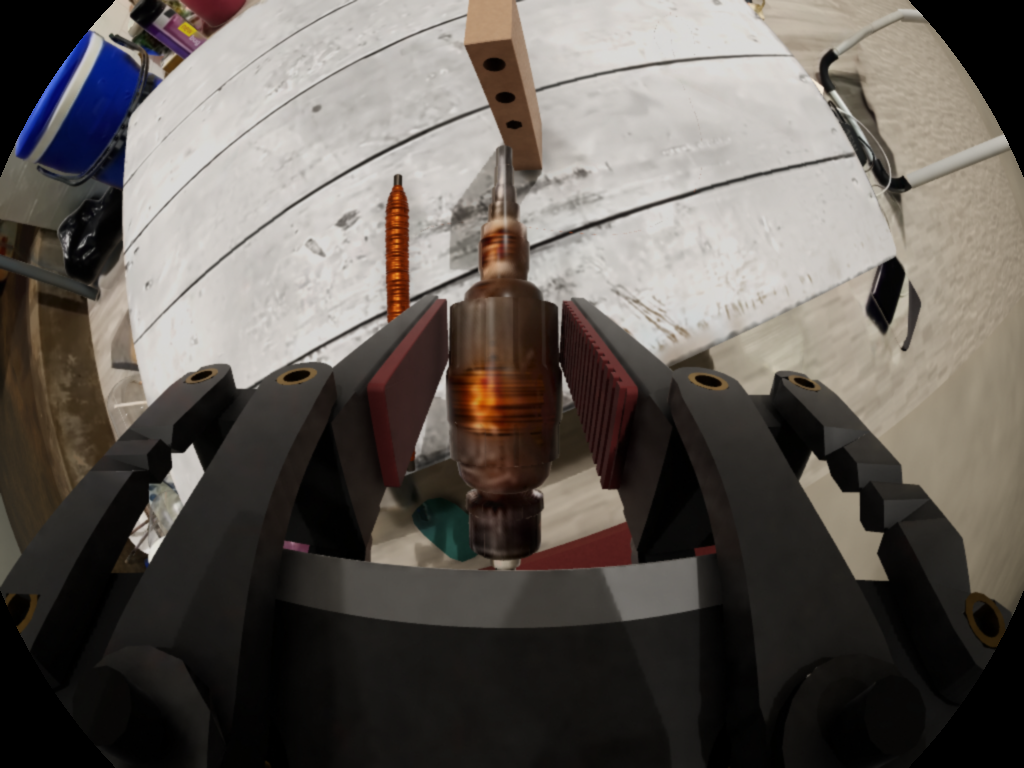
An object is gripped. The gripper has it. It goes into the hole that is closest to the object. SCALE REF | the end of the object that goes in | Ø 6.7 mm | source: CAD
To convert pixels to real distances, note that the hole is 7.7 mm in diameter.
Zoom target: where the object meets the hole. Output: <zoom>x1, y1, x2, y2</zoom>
<zoom>390, 60, 590, 260</zoom>
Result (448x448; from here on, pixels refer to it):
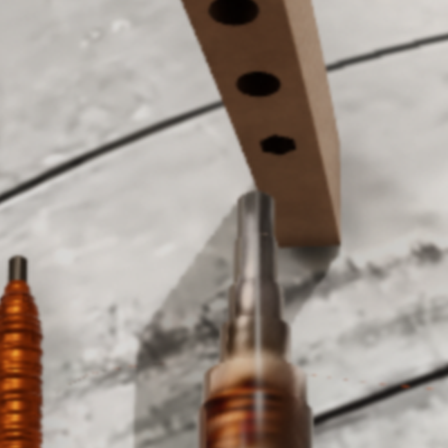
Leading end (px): (255, 198)
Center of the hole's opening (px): (258, 84)
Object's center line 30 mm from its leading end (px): (255, 363)
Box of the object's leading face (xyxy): [237, 188, 274, 207]
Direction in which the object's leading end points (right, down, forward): [0.00, -1.00, -0.01]
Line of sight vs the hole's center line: 52°
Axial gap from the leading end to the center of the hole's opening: 26.1 mm
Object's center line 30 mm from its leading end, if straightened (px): (252, 368)
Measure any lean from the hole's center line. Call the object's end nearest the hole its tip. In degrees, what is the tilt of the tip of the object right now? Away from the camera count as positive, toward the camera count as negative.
+5°
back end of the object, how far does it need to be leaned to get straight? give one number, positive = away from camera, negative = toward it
+5°
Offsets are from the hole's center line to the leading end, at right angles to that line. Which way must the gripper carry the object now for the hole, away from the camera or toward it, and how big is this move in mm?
Away from the camera, 2.6 mm.
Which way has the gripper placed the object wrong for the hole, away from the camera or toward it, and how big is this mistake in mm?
Toward the camera, 2.6 mm.
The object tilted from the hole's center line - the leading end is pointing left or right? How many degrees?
Left, 1°
